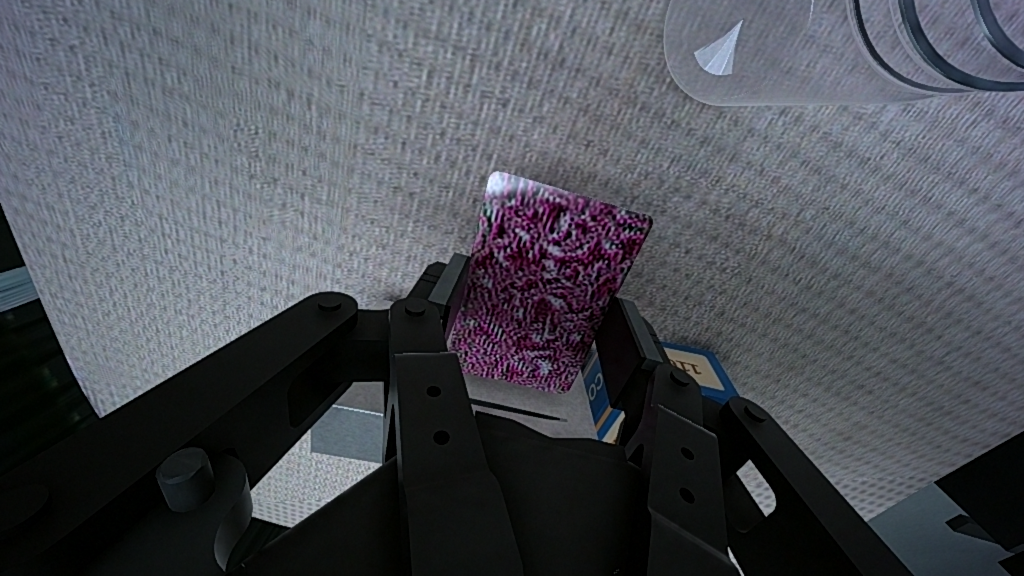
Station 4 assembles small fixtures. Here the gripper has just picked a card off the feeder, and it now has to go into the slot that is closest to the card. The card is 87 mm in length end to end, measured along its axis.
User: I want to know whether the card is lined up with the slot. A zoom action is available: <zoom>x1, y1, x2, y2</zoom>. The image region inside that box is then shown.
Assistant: <zoom>350, 110, 690, 450</zoom>
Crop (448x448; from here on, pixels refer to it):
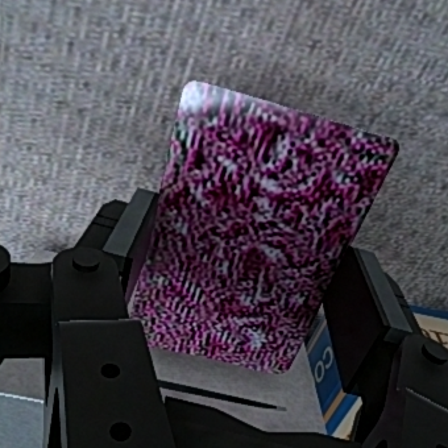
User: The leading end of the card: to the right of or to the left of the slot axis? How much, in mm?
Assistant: right, 0.4 mm
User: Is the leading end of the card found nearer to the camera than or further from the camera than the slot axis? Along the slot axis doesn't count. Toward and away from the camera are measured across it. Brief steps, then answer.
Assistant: Leading end at (207,358), slot at (193,390)
Gap along the axis ≈ 7.9 mm
Pushed straight in, it lands at (201,374)
Its miss has a component of 17.4 px further from the camera
Scale that way ≈ 2.22 px/mm
Offset = 17.4 / 2.22 = 7.8 mm
Answer: further
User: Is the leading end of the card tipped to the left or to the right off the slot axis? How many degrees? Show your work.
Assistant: Leading end at (207,358)
50 mm back along its center line: (251,235)
If it were straight, that would be at (254,236)
The difference has a component of 2.3 px to the left
At about 3.49 px/mm, that's 2.3 / 3.49 = 0.7 mm
Its rear end leans asin(0.7 / 50) = 1° that way, so its leading end points to the right
Answer: right, 1°
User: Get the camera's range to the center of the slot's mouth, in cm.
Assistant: 15.7 cm
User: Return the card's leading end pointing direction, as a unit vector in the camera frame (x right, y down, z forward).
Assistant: [-0.26, 0.84, 0.47]
